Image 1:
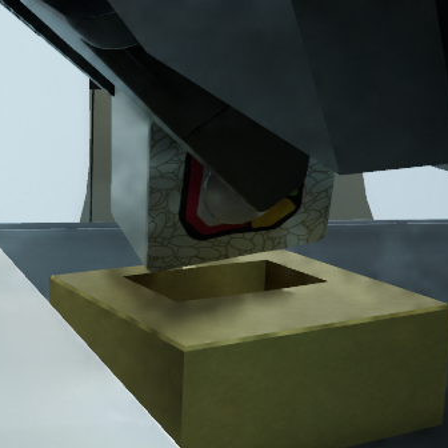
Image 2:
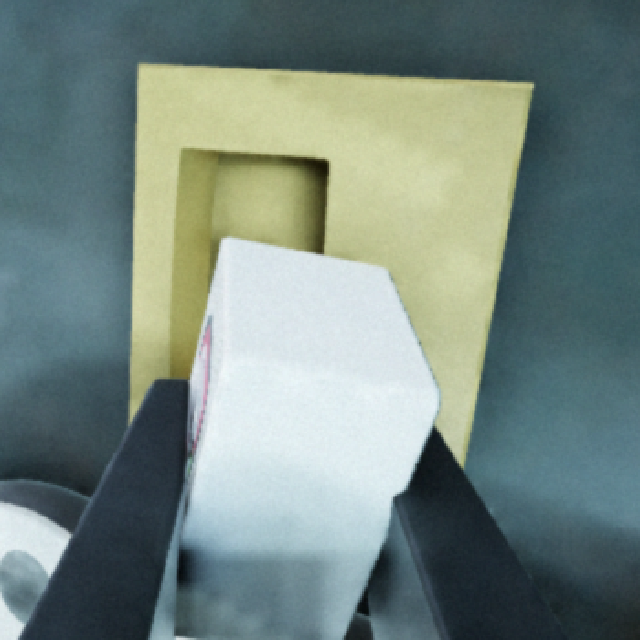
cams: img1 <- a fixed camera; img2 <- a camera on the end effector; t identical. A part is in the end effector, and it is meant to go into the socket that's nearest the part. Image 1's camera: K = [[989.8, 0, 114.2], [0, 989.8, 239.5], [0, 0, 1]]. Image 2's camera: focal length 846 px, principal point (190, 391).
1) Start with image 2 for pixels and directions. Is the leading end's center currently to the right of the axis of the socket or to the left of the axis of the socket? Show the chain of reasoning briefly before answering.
Leading end at (269, 375), socket at (243, 287)
Gap along the axis ≈ 12.4 mm
Pushed straight in, it lands at (290, 349)
Its miss has a component of 49.1 px to the right
Scale that way ≈ 6.85 px/mm
Offset = 49.1 / 6.85 = 7.2 mm
Answer: Right
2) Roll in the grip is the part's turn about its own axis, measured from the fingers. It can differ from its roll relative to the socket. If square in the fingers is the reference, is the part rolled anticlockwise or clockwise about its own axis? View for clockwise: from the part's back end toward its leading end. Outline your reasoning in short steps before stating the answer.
Across its leading end, its midline runs from (194, 361) to (344, 389)
Square in the fingers, that would run from (192, 374) to (347, 376)
So it's rolled about 11° clockwise
Answer: Clockwise
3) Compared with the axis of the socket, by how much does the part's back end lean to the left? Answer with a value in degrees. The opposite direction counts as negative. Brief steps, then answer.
Leading end at (269, 375)
30 mm back along its center line: (284, 526)
If it were straight, that would be at (196, 467)
The difference has a component of 84.8 px to the right
At about 9.84 px/mm, that's 84.8 / 9.84 = 8.6 mm
Its back end leans asin(8.6 / 30) = 17° that way, so its leading end points to the left
Answer: -17
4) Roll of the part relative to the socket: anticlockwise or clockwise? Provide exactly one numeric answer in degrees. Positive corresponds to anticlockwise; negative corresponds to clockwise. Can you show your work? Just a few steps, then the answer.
Across its leading end, its midline runs from (194, 361) to (344, 389)
Matched to the socket, that would run from (192, 373) to (347, 377)
So it's rolled about 10° clockwise
Answer: -10
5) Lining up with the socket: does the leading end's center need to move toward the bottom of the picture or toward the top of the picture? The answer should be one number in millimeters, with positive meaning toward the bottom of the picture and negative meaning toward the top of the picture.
-8.5
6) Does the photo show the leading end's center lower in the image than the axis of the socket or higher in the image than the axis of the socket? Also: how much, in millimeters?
Lower, 8.5 mm
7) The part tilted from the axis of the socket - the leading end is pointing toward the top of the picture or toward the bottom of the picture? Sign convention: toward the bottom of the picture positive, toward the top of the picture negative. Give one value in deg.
-12
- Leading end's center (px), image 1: (216, 229)
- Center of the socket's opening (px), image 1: (225, 279)
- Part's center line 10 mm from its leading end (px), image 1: (219, 184)
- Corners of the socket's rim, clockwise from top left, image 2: (177, 146), (333, 159), (305, 419), (166, 395)
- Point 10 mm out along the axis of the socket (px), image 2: (223, 303)
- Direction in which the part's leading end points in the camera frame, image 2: [0.03, -0.52, 0.85]
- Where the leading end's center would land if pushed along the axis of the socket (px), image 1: (213, 292)
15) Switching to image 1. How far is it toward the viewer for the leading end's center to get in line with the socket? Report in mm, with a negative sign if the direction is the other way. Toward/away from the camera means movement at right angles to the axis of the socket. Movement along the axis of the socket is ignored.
-10.9
